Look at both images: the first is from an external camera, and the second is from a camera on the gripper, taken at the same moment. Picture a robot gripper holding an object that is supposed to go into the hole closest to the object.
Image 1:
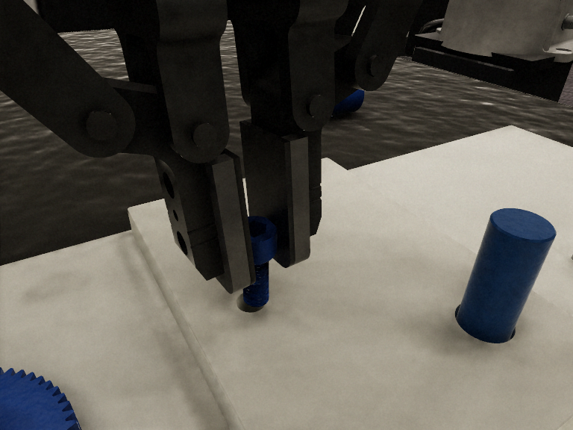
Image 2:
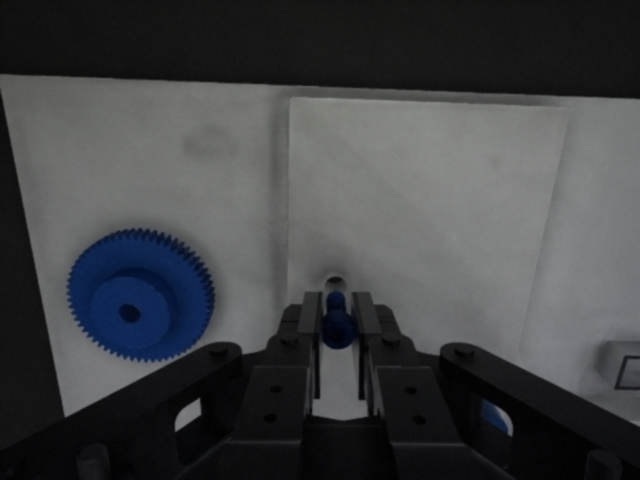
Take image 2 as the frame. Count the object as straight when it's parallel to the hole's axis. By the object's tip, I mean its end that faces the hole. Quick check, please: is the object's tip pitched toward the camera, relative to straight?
Yes

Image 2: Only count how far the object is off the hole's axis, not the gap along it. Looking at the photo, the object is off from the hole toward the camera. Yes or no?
No
